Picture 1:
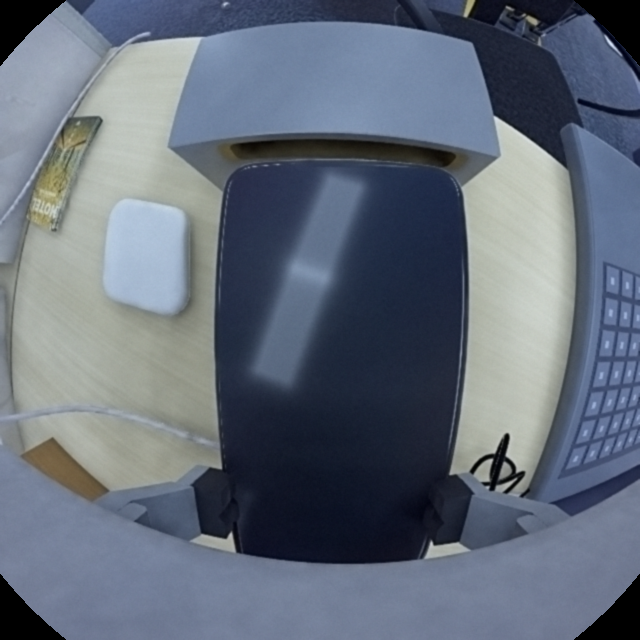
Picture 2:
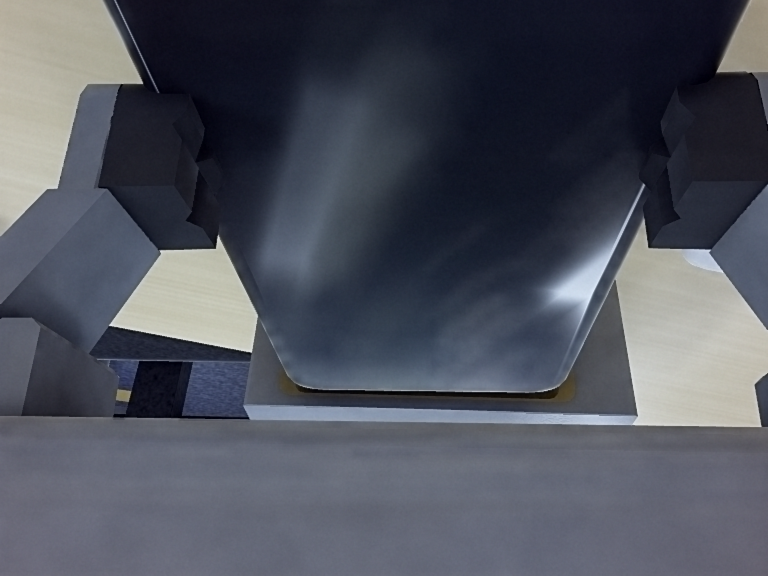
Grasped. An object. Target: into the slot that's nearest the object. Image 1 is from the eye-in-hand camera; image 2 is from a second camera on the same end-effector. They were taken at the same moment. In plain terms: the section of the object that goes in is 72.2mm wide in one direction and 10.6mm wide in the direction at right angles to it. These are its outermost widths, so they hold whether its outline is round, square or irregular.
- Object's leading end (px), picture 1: [343, 164]
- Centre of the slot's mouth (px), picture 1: [343, 148]
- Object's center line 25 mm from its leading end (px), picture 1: [343, 241]
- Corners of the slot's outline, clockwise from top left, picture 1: [226, 144], [459, 153], [446, 168], [238, 159]
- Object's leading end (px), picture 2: [425, 375]
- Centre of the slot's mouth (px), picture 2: [425, 375]
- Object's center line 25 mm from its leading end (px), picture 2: [425, 337]
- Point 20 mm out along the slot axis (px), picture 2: [427, 342]
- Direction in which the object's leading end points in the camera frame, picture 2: [0.06, 0.47, 0.88]
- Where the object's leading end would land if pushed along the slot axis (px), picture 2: [425, 387]
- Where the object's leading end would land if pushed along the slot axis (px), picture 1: [344, 143]
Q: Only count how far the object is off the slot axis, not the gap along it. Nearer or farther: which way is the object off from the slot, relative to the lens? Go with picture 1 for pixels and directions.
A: Nearer
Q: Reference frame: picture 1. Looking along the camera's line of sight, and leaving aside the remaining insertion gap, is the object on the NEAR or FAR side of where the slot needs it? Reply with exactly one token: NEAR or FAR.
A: NEAR
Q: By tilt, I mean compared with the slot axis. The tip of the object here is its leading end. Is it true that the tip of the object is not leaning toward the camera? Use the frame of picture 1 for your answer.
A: Yes
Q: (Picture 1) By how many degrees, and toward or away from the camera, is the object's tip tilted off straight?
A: 5 degrees, away from the camera.
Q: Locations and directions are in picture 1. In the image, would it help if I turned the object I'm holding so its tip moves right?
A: Yes
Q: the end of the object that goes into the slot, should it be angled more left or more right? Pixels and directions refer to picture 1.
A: right
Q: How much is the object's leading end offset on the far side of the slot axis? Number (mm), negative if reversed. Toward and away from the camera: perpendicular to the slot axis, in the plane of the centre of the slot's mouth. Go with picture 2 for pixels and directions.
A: -4
